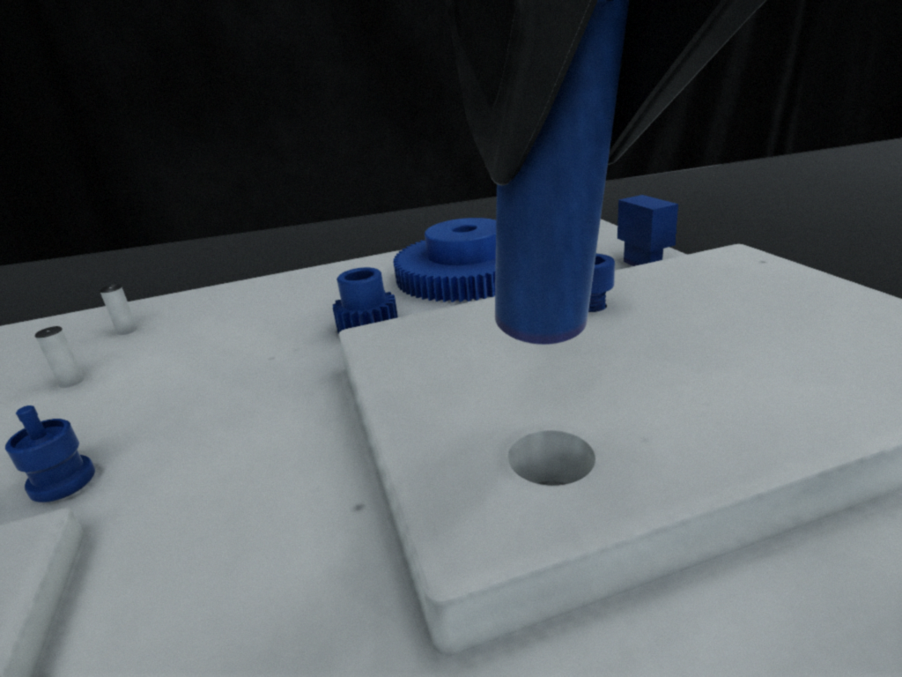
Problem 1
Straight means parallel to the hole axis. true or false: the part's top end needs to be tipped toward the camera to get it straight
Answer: false
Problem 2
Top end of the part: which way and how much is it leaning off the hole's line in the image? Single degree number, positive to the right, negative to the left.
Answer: 5°
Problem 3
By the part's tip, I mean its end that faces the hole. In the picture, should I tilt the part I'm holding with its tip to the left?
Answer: No
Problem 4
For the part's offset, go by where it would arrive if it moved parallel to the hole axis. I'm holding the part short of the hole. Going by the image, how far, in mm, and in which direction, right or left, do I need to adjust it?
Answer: 1.3 mm, right
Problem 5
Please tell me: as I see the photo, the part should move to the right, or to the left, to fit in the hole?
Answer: To the right
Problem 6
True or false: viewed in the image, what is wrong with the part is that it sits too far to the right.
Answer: False
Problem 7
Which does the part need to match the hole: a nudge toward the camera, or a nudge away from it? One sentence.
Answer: It needs a nudge toward the camera.
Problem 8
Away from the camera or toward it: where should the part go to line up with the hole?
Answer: Toward it
